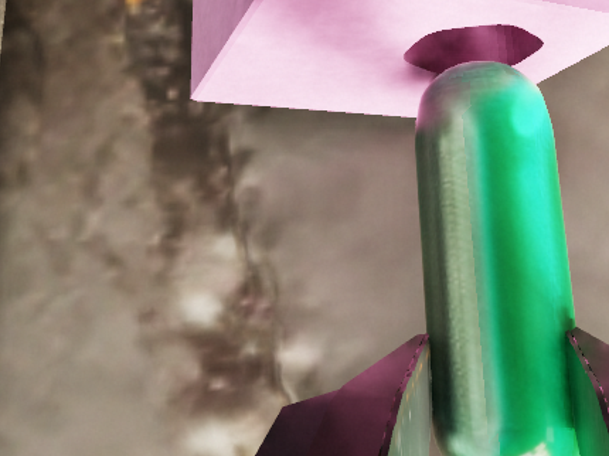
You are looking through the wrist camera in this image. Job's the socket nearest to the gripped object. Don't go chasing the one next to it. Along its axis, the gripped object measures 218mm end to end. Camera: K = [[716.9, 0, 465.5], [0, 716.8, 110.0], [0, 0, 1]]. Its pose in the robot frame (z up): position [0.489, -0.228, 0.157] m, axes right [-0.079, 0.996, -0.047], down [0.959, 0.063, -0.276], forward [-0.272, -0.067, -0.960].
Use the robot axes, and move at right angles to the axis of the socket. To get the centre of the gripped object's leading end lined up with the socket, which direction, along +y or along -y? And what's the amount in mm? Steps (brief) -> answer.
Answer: Move right ≈ -0.3 mm, along [-0.16, 0.99, 0.00]
Move farther from the camera ≈ -2.1 mm, along [0.00, 0.00, -1.00]
y: -0.3 × 0.99 + -2.1 × 0.0 = -0.3 mm
Answer: -y, 0.3 mm
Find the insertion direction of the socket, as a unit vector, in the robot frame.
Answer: [-0.99, -0.16, 0.00]
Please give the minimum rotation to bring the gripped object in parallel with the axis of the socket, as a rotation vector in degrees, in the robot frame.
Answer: [0, -1, 0]
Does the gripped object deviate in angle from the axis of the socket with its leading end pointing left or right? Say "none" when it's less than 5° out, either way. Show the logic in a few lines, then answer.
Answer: Leading end at (476, 65)
50 mm back along its center line: (505, 401)
If it were straight, that would be at (508, 402)
The difference has a component of 2.2 px left
At about 7.16 px/mm, that's 2.2 / 7.16 = 0.3 mm
Its tail end leans asin(0.3 / 50) = 0° that way
Answer: none
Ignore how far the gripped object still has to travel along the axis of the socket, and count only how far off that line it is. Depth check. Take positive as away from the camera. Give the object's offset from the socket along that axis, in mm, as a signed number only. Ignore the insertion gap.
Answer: +2.1
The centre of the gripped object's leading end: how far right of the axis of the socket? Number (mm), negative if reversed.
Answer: 0.3
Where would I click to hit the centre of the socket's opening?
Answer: (473, 51)
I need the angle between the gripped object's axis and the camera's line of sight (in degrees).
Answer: 71°
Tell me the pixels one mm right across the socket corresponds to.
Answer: 6.4
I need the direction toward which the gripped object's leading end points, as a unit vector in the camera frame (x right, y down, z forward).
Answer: [-0.08, -0.96, 0.27]
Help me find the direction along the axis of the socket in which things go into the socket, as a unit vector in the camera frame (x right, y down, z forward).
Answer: [-0.08, -0.96, 0.28]
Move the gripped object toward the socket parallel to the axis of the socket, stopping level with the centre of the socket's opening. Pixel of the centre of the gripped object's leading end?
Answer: (475, 55)
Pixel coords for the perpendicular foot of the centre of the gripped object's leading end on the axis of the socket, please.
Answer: (474, 61)
